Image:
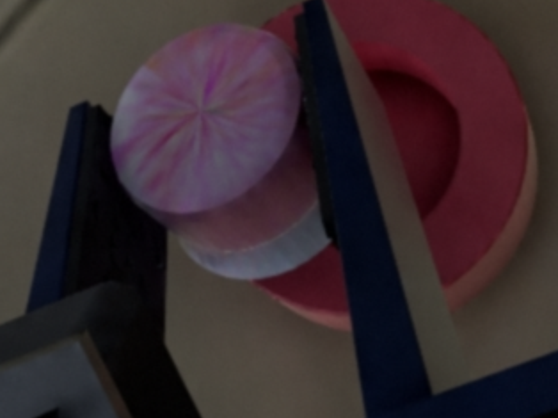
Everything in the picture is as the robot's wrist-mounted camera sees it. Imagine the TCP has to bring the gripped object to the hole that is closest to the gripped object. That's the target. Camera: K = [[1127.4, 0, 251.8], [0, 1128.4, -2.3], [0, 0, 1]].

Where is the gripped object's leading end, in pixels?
(263, 174)

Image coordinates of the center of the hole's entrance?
(352, 140)

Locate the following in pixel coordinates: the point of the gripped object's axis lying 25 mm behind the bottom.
(202, 111)

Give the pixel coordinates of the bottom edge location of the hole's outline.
(357, 247)

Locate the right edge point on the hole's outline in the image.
(460, 129)

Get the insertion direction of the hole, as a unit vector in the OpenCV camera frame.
[0.31, 0.42, 0.85]

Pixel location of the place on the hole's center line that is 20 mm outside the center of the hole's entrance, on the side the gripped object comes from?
(327, 106)

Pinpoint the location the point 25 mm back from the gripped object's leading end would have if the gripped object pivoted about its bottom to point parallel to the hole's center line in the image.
(216, 130)

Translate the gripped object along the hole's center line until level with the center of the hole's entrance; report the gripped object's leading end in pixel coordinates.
(290, 200)

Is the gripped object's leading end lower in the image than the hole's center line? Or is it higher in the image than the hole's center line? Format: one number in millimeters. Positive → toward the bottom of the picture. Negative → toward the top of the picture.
10.7

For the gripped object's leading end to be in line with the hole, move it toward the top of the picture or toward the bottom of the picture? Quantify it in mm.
up, 10.7 mm

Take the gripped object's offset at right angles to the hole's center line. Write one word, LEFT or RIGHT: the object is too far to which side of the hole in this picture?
LEFT

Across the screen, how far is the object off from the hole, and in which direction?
12.8 mm to the left

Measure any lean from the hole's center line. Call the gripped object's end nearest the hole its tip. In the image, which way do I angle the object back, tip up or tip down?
Tip up

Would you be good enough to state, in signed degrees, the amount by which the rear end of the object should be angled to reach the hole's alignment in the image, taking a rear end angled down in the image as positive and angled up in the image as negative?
+8°

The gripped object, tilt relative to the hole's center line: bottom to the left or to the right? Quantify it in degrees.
right, 6 deg
